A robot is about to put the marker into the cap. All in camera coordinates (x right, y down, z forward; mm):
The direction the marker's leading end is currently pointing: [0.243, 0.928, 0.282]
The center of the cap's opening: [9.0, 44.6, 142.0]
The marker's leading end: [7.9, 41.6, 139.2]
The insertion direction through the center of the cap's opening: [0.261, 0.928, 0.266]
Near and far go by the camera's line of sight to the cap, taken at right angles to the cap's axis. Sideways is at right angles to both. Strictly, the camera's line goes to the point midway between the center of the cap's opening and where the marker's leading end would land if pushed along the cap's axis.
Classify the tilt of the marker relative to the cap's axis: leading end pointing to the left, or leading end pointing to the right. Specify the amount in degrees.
1 deg left
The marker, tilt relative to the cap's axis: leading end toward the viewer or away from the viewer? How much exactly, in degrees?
1 deg away
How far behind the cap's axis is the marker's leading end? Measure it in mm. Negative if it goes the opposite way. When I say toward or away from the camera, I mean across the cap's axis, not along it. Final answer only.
-1.9
